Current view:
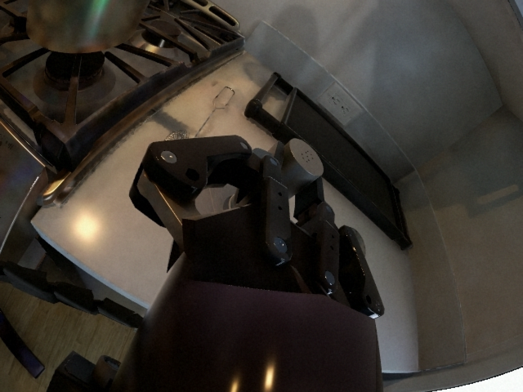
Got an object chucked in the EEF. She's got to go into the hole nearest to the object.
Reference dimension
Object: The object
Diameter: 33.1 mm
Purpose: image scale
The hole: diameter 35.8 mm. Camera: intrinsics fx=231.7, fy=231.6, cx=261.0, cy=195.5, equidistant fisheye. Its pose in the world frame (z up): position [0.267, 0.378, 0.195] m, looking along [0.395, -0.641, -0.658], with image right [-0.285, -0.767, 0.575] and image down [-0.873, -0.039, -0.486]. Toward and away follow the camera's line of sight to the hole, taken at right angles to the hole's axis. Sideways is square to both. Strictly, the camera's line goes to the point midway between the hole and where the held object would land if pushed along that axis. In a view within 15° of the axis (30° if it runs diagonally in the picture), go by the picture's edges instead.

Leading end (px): (244, 209)
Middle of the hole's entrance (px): (240, 212)
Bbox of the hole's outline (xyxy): [222, 195, 257, 230]
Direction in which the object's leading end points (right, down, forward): [-0.58, 0.49, 0.65]
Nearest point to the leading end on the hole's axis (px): (242, 211)
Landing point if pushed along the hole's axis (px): (243, 211)
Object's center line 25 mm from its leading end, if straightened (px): (260, 196)
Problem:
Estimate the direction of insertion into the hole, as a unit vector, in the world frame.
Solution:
[0.00, 0.00, -1.00]
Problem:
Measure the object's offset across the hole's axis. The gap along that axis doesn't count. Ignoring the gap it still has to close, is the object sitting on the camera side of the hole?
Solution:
No
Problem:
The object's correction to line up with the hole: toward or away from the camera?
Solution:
Toward
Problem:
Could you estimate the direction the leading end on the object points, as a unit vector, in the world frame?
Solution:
[-0.01, 0.01, -1.00]
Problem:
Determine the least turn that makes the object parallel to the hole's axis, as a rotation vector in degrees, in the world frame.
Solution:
[-1, 0, 0]
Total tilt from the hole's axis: 1°
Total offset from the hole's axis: 3.2 mm
